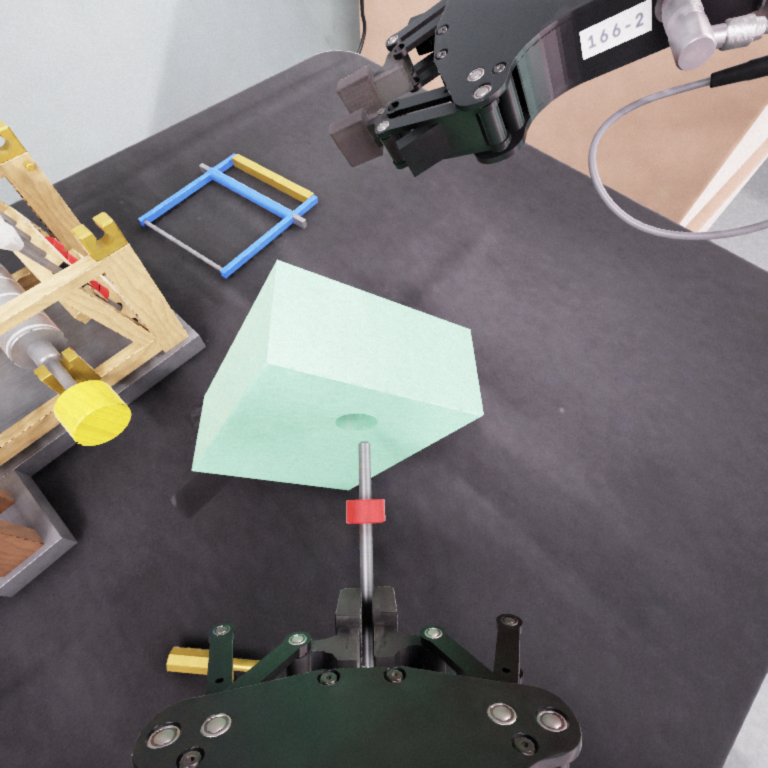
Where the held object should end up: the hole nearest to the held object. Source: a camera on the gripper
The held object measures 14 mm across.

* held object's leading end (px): [364, 441]
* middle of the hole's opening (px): [356, 422]
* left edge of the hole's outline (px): [335, 422]
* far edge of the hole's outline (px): [356, 430]
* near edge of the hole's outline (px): [356, 413]
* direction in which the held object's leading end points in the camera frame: [-0.03, -0.97, 0.25]
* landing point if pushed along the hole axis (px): [363, 415]
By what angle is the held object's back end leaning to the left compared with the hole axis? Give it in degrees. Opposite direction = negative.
0
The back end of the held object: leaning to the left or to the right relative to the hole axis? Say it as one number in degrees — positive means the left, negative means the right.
0
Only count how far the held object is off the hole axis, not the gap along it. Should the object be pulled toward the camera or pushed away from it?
pushed
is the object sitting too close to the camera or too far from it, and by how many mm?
too close to the camera, 6 mm
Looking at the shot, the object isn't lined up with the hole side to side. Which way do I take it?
Left
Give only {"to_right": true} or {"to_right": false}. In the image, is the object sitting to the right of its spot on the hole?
{"to_right": true}
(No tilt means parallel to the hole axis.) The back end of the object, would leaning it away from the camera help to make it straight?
No
